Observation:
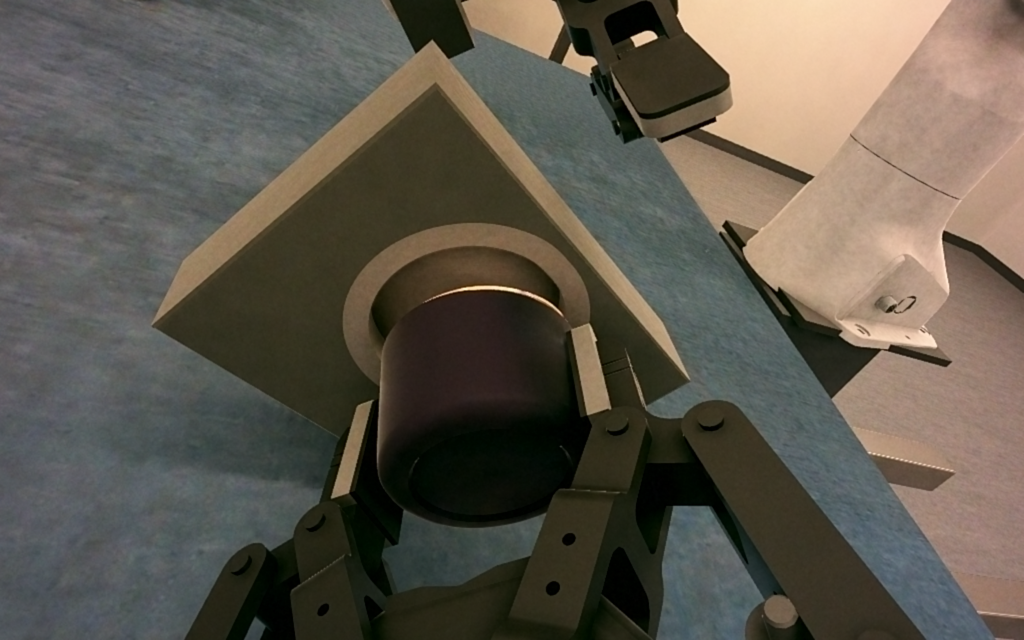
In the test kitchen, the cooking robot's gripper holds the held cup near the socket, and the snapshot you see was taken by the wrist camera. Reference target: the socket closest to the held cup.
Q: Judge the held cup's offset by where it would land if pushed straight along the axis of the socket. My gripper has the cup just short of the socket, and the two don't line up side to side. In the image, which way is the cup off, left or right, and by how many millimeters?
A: Right, 3 mm
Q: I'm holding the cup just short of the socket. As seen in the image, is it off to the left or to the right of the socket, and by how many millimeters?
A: To the right, 3 mm
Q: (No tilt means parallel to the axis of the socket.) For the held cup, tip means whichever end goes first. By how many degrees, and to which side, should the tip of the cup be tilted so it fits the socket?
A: 2° to the left
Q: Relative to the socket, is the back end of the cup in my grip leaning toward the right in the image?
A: No
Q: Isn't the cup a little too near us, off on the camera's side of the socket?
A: No
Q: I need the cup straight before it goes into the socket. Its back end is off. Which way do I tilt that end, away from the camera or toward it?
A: Toward the camera.
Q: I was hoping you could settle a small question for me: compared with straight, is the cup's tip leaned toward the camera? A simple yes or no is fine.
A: Yes
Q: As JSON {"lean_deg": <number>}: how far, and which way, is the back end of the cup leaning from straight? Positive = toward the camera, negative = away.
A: {"lean_deg": -3}
